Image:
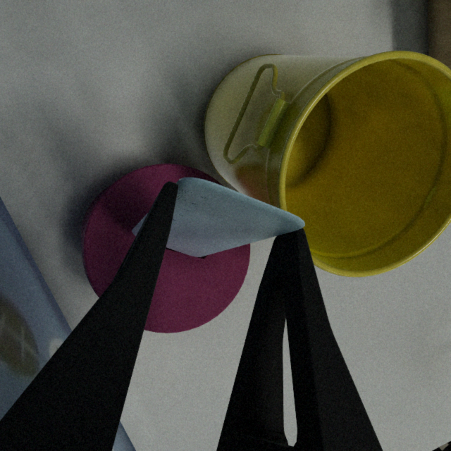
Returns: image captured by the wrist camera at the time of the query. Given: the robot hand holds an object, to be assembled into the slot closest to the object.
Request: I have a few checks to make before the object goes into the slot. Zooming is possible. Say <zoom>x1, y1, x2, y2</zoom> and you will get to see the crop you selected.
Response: <zoom>90, 130, 310, 350</zoom>
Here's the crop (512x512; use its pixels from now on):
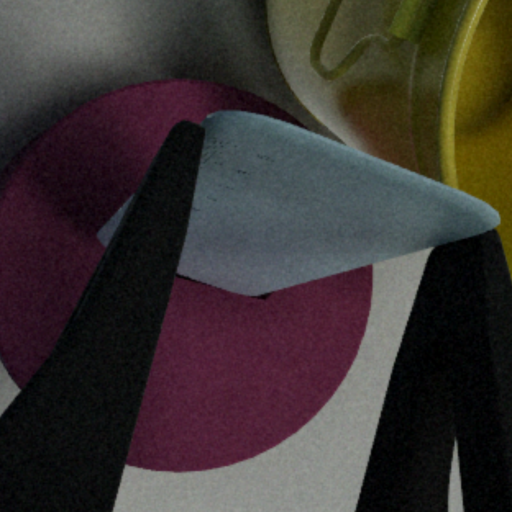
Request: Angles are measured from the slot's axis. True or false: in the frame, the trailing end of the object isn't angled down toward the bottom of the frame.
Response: True
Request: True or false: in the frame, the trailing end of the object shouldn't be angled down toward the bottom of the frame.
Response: False
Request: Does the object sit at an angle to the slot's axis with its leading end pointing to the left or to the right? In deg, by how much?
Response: right, 0.7 degrees
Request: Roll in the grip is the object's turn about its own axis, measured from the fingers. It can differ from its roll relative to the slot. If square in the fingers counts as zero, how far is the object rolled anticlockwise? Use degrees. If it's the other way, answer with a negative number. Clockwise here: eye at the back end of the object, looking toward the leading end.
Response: -1.7
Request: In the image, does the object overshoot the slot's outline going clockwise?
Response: Yes.
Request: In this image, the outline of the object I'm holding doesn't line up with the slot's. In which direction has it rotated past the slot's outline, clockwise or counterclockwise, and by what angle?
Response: Clockwise, 4.2°.
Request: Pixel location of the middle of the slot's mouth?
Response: (191, 272)
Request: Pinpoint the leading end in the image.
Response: (174, 269)
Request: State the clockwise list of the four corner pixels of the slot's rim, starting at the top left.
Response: (108, 241), (274, 286), (270, 302), (103, 257)
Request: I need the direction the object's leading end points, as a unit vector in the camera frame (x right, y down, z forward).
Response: [-0.32, 0.14, 0.94]
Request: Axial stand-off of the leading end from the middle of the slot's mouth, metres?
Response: Hard to tell from nearly end-on: probably 0.0000 to 0.0210 m. A side view would help.
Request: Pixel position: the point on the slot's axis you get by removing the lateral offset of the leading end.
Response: (198, 271)
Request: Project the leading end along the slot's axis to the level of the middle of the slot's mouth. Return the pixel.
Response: (168, 270)
